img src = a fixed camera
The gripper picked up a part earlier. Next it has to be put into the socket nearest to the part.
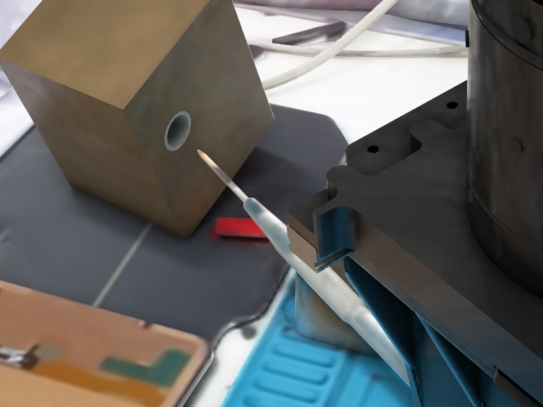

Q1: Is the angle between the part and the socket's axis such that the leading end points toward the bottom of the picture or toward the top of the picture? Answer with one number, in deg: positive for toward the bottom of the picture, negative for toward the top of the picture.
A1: -18
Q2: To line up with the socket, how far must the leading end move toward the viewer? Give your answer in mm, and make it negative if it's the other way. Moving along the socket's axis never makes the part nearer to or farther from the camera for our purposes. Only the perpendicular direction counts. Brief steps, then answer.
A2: Leading end at (197, 150), socket at (177, 131)
Gap along the axis ≈ 4.0 mm
Pushed straight in, it lands at (186, 145)
Its miss has a component of 13.7 px away from the viewer
Scale that way ≈ 1.9 px/mm
Offset = 13.7 / 1.9 = 7.2 mm
Answer: 7.2
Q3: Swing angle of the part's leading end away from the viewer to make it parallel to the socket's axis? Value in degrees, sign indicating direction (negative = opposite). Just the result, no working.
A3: -7
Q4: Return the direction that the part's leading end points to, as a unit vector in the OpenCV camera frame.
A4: [-0.59, -0.60, 0.54]
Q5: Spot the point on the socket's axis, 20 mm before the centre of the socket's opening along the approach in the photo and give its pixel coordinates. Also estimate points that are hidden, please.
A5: (235, 155)
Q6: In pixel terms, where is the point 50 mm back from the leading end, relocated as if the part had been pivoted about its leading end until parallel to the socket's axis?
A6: (347, 213)
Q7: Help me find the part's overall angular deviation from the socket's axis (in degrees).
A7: 20 degrees
